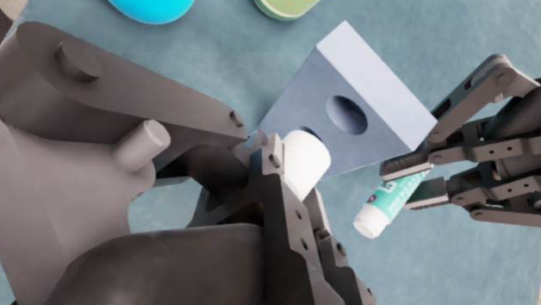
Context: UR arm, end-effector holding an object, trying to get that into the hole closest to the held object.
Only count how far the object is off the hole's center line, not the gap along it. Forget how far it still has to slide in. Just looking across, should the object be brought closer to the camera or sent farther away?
farther away
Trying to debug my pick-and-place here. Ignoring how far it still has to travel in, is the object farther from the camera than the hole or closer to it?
Closer
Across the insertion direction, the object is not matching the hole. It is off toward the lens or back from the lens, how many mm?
Toward the lens, 4.0 mm.
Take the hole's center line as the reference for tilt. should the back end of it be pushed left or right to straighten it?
left
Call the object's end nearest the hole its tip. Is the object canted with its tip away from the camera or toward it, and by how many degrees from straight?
Tip away from the camera, 9°
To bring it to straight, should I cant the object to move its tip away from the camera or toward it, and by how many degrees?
Tip toward the camera, 9°
